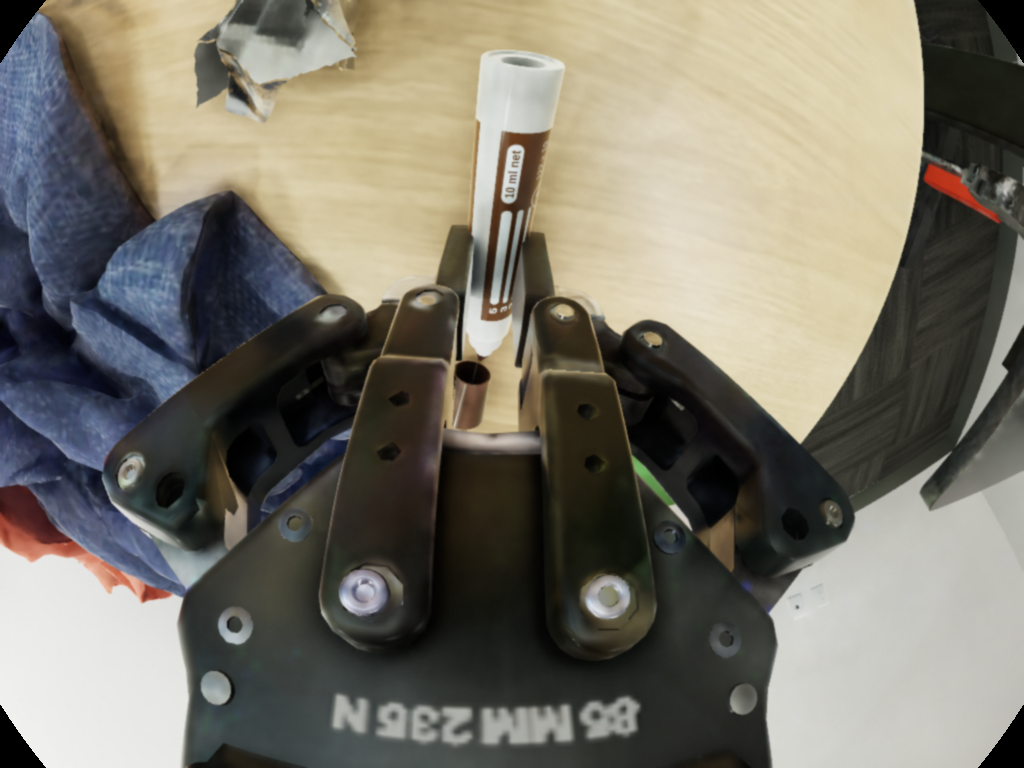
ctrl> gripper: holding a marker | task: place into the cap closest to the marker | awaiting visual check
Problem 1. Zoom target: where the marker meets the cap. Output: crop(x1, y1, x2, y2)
crop(400, 290, 540, 430)
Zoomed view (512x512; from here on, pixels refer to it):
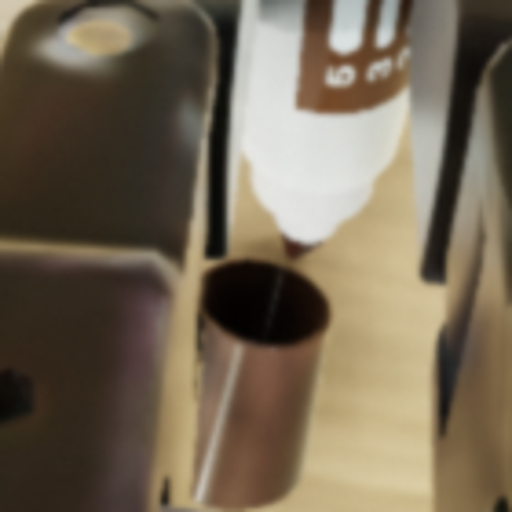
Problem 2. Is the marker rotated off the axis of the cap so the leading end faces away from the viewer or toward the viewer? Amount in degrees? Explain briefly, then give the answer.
If it were straight, the marker would be seen about 54° from end-on
It's seen about 36° from end-on
Its tail end leans 54 - 36 = 18° toward the viewer, so its leading end points away from the viewer
Answer: 18° away
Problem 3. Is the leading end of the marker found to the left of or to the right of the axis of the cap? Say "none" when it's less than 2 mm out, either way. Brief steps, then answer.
Leading end at (306, 251), cap at (262, 301)
Gap along the axis ≈ 4.6 mm
Pushed straight in, it lands at (297, 284)
Its miss has a component of 29.6 px to the right
Scale that way ≈ 9.18 px/mm
Offset = 29.6 / 9.18 = 3.2 mm
Answer: Right
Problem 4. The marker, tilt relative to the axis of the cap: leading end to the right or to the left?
Right
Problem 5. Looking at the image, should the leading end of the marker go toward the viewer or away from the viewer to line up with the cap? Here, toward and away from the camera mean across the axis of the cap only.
Toward
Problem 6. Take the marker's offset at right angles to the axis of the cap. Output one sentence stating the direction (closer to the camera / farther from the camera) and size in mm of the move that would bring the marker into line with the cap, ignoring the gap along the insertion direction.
Move it 4.5 mm closer to the camera.
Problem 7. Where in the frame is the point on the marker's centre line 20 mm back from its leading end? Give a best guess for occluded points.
(320, 132)
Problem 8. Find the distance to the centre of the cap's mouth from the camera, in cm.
16.4 cm
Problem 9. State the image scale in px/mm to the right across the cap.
9.3
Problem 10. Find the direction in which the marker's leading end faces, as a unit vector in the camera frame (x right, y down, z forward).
[-0.12, 0.53, 0.84]
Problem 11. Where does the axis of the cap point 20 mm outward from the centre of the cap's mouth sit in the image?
(301, 148)
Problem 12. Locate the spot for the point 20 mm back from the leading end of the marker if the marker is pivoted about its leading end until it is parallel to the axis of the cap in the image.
(348, 96)
